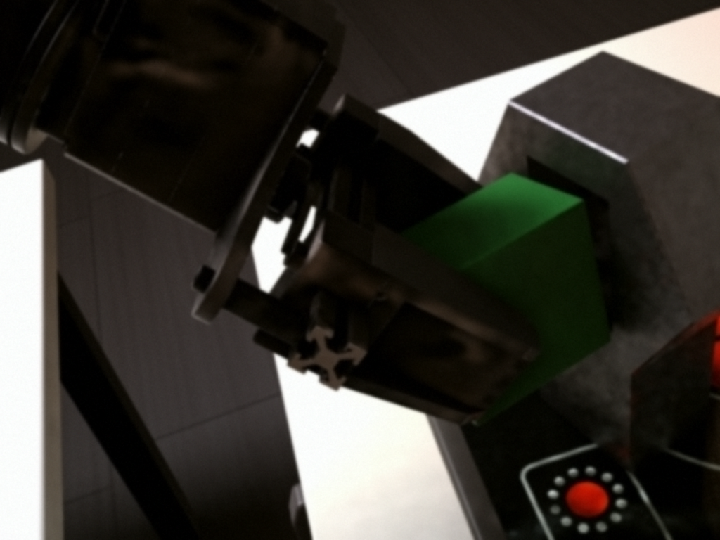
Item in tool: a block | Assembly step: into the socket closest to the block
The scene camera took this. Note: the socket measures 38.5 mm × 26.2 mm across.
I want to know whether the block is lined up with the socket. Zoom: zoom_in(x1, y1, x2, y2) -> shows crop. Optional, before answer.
zoom_in(330, 40, 720, 430)
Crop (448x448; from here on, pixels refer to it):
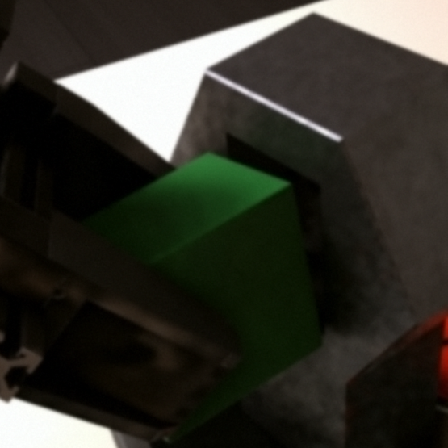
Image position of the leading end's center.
(266, 247)
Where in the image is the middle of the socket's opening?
(275, 235)
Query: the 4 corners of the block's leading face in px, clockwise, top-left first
(208, 151), (293, 182), (324, 346), (243, 301)
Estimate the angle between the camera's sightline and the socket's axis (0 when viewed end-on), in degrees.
60°
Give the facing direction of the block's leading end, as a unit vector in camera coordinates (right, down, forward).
[0.84, -0.46, 0.29]
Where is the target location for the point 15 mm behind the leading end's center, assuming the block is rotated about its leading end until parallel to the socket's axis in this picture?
(208, 283)
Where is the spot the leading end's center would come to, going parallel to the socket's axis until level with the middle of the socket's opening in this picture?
(275, 241)
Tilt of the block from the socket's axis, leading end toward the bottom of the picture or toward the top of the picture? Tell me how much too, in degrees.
Down, 1°
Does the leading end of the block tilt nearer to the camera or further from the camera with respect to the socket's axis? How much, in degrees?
0°
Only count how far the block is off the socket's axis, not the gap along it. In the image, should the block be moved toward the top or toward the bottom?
Top
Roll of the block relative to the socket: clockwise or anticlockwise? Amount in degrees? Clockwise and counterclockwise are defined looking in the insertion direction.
Anticlockwise, 11°
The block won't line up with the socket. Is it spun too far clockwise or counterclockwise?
It's spun 11° too far counterclockwise.
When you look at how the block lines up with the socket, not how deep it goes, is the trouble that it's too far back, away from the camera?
Yes
